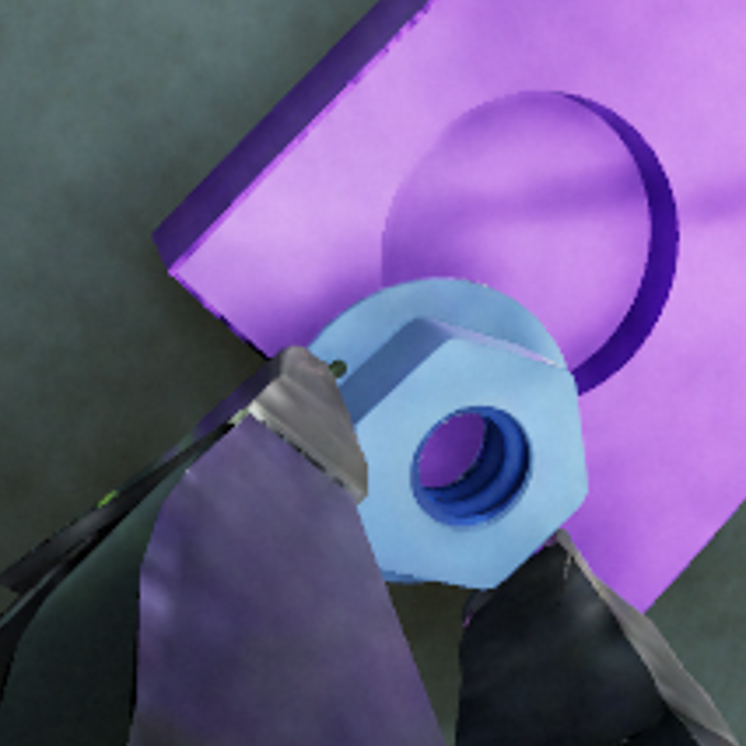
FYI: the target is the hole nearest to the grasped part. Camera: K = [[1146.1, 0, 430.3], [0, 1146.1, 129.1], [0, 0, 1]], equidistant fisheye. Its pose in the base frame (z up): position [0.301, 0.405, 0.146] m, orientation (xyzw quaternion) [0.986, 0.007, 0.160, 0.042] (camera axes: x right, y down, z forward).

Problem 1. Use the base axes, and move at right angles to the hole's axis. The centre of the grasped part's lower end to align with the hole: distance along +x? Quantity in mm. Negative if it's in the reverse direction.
17.5
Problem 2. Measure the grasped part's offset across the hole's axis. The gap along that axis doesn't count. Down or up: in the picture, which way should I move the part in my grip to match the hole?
up
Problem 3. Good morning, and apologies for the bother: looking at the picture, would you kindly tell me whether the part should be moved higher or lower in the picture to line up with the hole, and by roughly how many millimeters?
Higher, by 15.9 mm
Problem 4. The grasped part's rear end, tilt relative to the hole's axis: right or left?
Right
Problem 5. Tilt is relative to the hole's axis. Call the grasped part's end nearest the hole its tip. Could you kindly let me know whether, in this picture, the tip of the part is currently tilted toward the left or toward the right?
The tip is tilted toward the left.
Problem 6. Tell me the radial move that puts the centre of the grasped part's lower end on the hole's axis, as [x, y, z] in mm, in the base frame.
[17.5, 16.4, 0.0]
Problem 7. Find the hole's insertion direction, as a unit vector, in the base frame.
[0.00, 0.00, -1.00]
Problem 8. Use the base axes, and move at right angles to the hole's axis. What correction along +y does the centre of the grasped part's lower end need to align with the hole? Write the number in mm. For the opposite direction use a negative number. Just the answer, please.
16.4
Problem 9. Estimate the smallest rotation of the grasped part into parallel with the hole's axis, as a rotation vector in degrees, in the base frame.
[2, -3, 0]
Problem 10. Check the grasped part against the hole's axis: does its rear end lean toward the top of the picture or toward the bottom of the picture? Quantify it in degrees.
Up, 2 deg
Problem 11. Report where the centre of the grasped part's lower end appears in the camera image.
(427, 432)
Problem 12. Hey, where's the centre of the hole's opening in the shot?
(538, 254)
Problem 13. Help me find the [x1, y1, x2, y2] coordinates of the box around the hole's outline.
[380, 90, 678, 410]
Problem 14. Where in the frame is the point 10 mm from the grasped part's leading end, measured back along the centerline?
(463, 461)
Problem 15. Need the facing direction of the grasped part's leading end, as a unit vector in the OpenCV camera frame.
[-0.36, -0.05, 0.93]
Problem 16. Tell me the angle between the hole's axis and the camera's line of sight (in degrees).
26 deg
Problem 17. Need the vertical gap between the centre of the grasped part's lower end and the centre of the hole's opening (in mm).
12.4 mm
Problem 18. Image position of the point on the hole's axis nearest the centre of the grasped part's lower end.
(584, 275)
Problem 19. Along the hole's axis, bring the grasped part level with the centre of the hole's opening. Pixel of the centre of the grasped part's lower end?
(393, 397)
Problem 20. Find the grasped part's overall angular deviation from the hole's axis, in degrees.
4 deg
